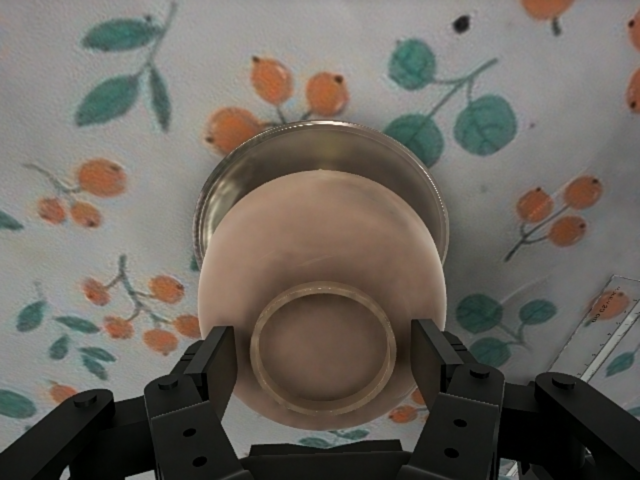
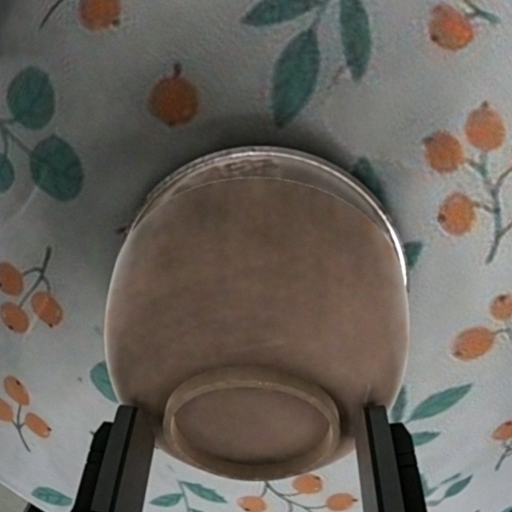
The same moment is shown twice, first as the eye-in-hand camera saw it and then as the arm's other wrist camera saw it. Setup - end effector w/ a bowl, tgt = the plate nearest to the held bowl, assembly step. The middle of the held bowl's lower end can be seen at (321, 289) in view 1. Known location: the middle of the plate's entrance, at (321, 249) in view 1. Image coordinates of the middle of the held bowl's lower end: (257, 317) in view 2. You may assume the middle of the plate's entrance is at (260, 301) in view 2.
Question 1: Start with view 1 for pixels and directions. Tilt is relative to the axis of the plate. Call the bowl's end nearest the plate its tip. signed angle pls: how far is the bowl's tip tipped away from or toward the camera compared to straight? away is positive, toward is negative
+13°
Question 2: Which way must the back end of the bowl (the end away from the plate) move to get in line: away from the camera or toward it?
Away from the camera
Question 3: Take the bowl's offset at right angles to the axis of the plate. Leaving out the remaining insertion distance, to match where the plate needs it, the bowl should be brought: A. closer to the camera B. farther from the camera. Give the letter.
A
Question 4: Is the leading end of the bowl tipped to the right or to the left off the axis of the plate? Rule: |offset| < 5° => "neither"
neither
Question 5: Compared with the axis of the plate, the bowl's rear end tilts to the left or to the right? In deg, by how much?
0°
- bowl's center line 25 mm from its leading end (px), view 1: (322, 312)
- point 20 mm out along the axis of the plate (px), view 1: (321, 269)
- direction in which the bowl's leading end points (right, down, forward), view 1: [0.00, -0.28, 0.96]
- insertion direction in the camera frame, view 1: [-0.01, -0.49, 0.87]
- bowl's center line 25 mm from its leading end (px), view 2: (255, 361)
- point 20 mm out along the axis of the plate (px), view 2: (258, 320)
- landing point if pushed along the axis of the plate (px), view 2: (260, 289)
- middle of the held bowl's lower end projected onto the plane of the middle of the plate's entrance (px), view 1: (321, 259)
